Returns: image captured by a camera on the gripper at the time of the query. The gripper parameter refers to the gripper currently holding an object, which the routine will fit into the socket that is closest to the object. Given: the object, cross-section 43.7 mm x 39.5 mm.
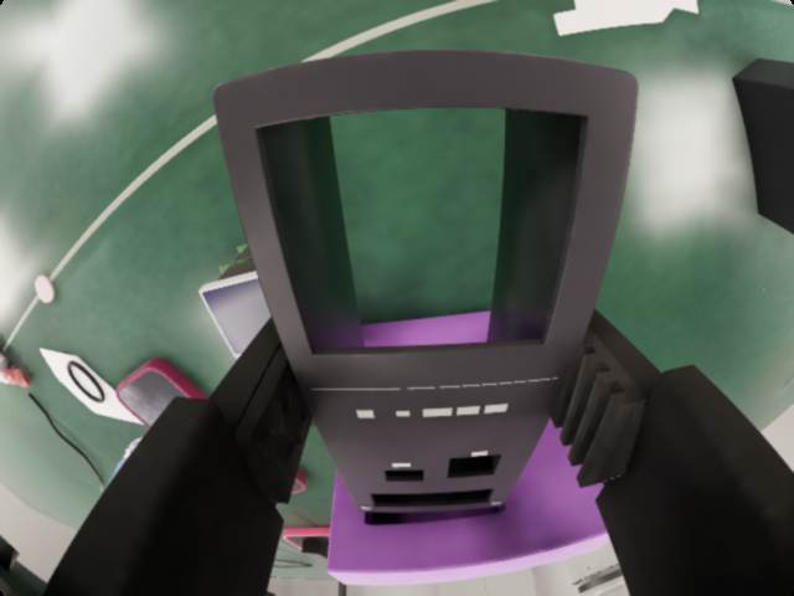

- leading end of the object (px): [428, 445]
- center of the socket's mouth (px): [430, 457]
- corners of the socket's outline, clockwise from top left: [369, 410], [480, 398], [506, 511], [364, 525]
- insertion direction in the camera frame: [0.12, 0.84, 0.52]
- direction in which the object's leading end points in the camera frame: [0.07, 0.80, 0.59]
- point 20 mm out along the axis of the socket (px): [426, 420]
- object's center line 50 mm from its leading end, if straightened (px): [414, 311]
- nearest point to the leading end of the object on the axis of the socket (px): [429, 447]

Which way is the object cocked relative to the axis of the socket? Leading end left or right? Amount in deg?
left, 3°

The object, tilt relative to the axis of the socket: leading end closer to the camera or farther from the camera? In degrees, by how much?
farther, 4°

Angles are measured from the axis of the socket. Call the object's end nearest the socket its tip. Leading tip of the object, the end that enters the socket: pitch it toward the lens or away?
Toward the lens

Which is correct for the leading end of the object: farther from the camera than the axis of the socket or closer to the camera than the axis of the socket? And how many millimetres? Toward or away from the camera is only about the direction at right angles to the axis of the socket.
farther, 0.5 mm

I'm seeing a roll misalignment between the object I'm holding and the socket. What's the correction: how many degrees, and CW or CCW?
2° CCW

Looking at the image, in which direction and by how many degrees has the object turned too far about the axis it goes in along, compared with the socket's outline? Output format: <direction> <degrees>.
clockwise 2
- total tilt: 5°
